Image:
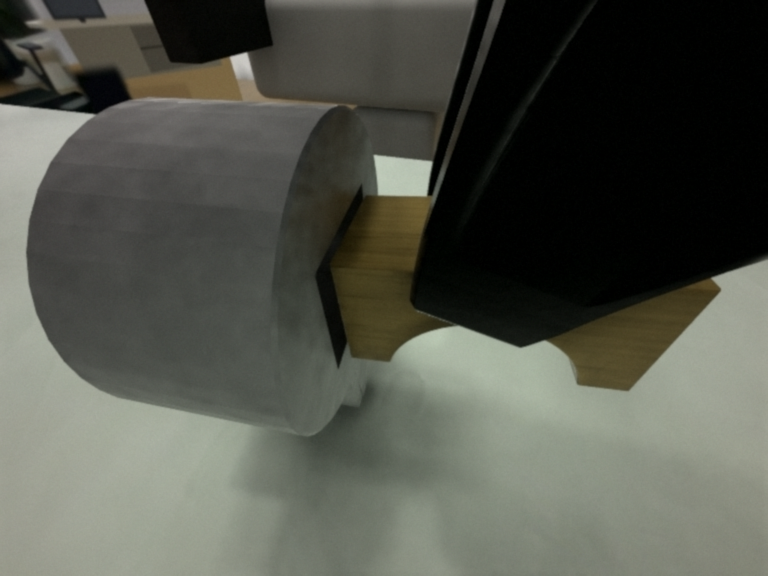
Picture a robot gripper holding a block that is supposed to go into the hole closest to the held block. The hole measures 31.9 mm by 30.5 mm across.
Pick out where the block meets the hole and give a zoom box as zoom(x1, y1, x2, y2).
zoom(210, 100, 530, 420)
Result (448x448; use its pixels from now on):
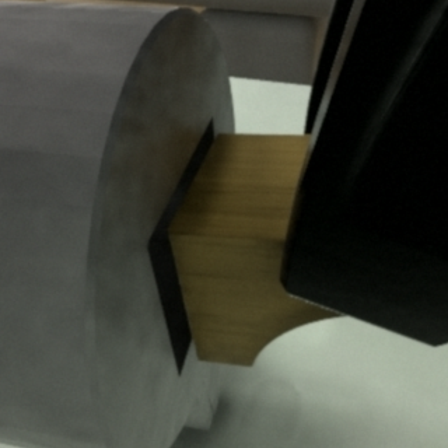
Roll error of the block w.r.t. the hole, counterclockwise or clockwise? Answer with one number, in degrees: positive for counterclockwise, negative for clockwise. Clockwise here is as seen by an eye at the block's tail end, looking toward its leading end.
-4
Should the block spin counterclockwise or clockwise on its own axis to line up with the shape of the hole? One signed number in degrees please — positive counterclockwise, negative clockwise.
+4
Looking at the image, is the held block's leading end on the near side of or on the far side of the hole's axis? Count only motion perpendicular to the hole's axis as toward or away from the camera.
Far side
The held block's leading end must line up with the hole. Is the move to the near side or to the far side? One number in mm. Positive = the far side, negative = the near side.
-2.8
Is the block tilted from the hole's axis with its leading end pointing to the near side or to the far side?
Far side
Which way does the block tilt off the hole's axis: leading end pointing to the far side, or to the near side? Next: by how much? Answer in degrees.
Far side, 2°
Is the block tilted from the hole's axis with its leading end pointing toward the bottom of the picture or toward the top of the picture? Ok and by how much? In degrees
Down, 3°
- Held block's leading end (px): (208, 244)
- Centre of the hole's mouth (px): (196, 246)
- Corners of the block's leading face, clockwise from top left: (219, 131), (231, 251), (196, 362), (166, 232)
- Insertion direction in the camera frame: [-0.98, -0.12, 0.14]
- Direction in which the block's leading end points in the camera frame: [-0.98, -0.08, 0.18]
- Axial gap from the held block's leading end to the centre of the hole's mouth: 1.3 mm
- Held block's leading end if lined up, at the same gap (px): (203, 247)
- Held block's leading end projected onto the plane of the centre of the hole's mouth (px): (200, 243)
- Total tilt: 4°
